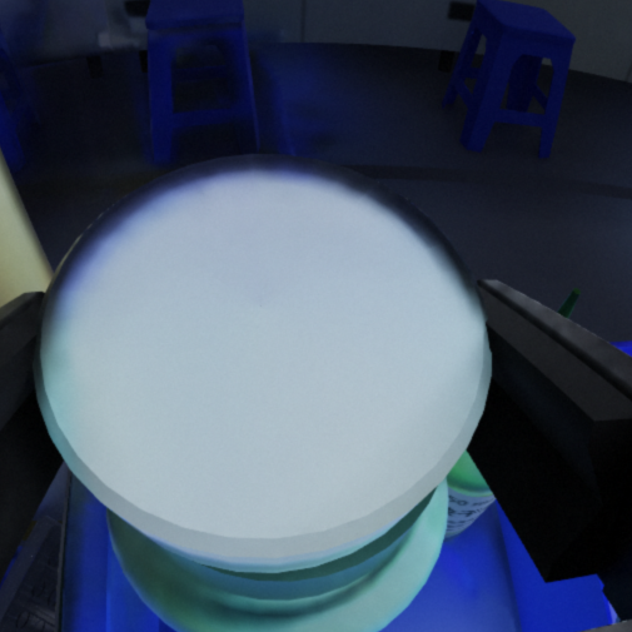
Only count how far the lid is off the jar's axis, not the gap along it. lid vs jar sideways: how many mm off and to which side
2.6 mm, left
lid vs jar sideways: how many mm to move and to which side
2.6 mm, right
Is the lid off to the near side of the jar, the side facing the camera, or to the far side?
far
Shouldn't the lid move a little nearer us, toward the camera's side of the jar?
Yes
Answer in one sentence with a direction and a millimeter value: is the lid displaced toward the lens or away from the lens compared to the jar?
It is displaced 3.8 mm away from the lens.
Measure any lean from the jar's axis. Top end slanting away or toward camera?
toward
